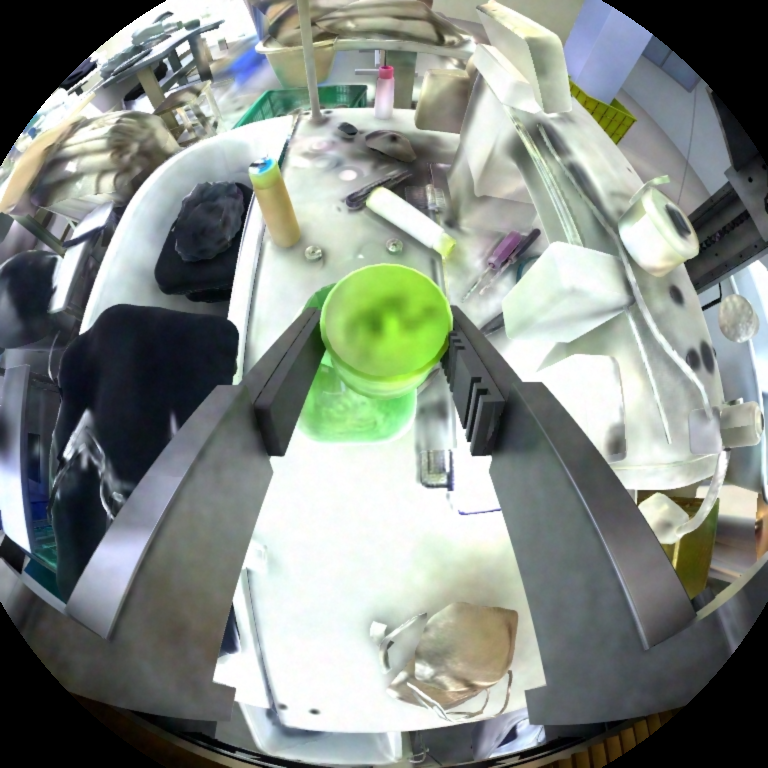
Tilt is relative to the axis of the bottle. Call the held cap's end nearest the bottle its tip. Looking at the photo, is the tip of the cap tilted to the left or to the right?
To the right.

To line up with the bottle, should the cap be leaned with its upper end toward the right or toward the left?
Its upper end should be leaned toward the right.

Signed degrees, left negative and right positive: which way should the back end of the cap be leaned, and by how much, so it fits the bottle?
+4°

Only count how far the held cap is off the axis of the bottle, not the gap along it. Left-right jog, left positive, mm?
14.7 mm

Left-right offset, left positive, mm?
-14.7 mm

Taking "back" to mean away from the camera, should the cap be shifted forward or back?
back
